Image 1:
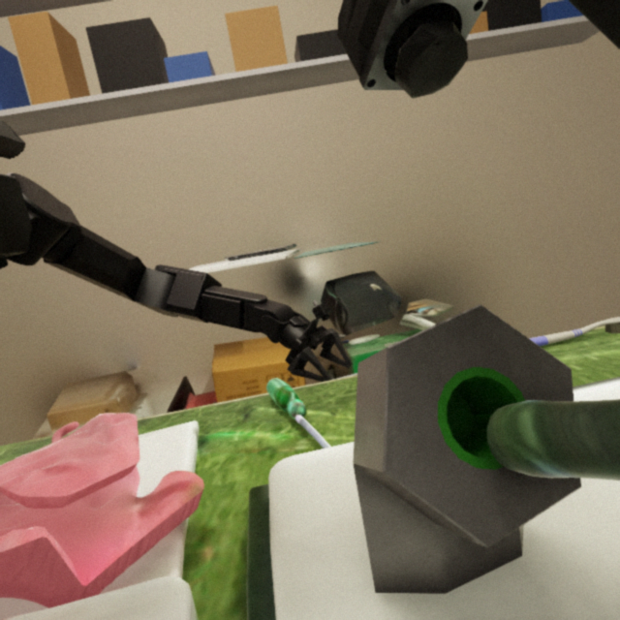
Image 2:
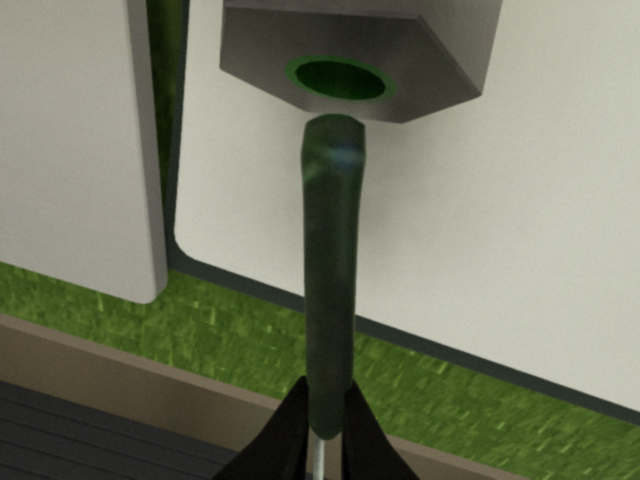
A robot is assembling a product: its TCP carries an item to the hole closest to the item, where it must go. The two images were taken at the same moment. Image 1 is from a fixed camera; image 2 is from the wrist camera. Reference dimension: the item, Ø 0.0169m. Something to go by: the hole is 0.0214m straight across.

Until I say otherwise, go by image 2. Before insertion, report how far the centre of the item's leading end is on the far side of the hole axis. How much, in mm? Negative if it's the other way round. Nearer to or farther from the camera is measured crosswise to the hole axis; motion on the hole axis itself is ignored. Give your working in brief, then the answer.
Image 2: leading end at (334, 117), hole at (340, 82)
Image 1: leading end at (506, 437), hole at (484, 416)
Let g be the gap along the axis, d the offset away from image 2's camera, and s the offset to the right in image 2
s ≈ 0.1 mm
In image 2 it looks 8.2 mm out along the axis: 0.94 g + 0.35 d = 8.2
In image 1 it looks 5.3 mm across the axis (down is positive): 0.98 d - 0.17 s = 5.3
Solving: g = 6.7 mm, d = 5.4 mm
Final answer: 5.4
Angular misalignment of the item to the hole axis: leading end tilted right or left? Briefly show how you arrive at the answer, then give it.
Leading end at (334, 117)
50 mm back along its center line: (329, 306)
If it were straight, that would be at (300, 305)
The difference has a component of 29.0 px right
At about 3.67 px/mm, that's 29.0 / 3.67 = 7.9 mm
Its back end leans asin(7.9 / 50) = 9° that way, so its leading end points left
Final answer: Left
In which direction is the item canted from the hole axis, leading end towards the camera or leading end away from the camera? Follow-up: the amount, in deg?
2° towards
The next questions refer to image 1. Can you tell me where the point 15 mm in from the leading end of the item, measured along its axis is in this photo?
(557, 438)
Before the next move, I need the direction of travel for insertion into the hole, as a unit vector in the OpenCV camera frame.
[-0.16, 0.26, 0.95]
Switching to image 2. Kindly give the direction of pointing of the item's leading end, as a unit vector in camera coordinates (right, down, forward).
[0.02, -0.99, -0.13]
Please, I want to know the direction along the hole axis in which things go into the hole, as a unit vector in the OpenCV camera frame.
[0.18, -0.98, -0.09]
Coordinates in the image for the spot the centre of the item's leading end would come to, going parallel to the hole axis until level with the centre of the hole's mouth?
(339, 90)
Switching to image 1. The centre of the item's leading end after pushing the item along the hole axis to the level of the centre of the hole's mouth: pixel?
(491, 437)
